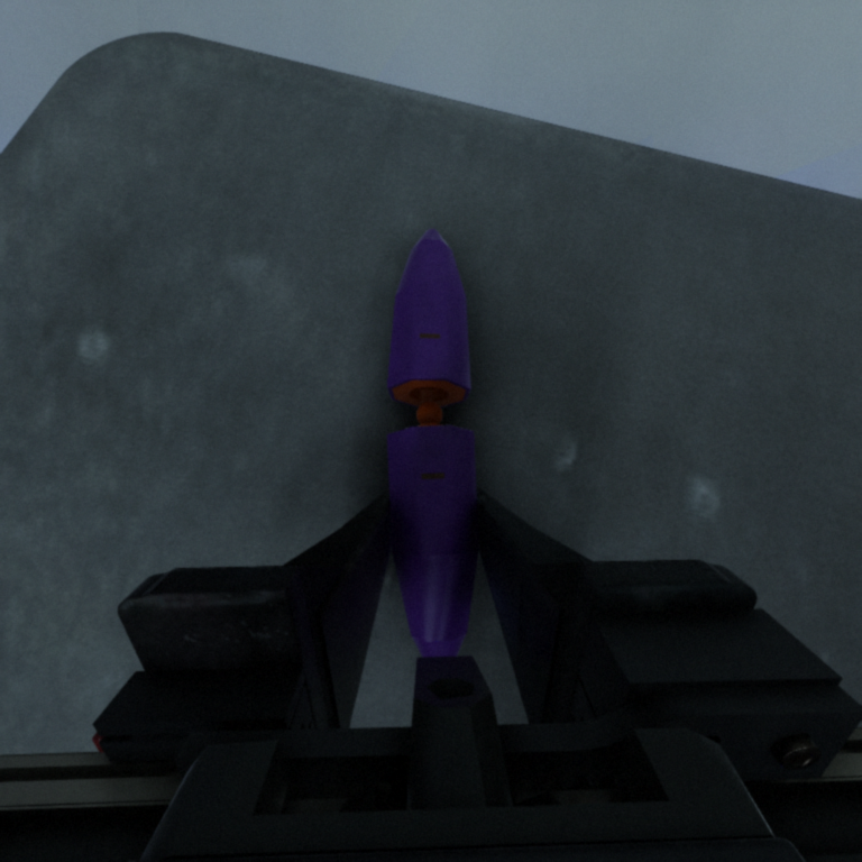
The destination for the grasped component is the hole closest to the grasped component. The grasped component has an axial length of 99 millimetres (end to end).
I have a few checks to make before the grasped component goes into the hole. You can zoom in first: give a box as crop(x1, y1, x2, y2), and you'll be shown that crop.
crop(360, 370, 500, 510)
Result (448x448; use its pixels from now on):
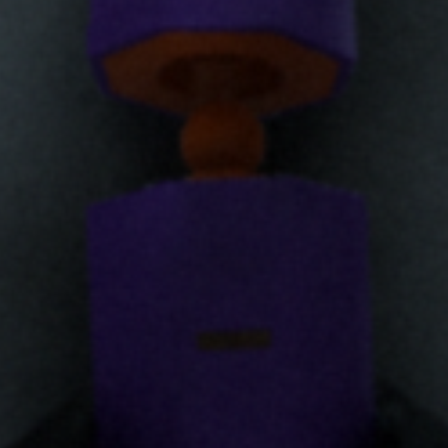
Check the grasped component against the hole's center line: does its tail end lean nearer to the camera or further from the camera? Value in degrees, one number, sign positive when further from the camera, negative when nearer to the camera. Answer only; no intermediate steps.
-1
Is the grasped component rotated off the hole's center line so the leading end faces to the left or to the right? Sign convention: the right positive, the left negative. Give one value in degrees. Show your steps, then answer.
Leading end at (221, 102)
30 mm back along its center line: (230, 330)
If it were straight, that would be at (216, 331)
The difference has a component of 13.8 px to the right
At about 8.04 px/mm, that's 13.8 / 8.04 = 1.7 mm
Its tail end leans asin(1.7 / 30) = 3° that way, so its leading end points to the left
Answer: -3
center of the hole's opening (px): (221, 77)
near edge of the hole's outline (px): (221, 53)
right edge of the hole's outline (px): (284, 78)
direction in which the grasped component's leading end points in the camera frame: [-0.04, -0.97, 0.25]
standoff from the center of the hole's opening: 3.4 mm
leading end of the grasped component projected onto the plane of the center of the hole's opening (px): (221, 78)
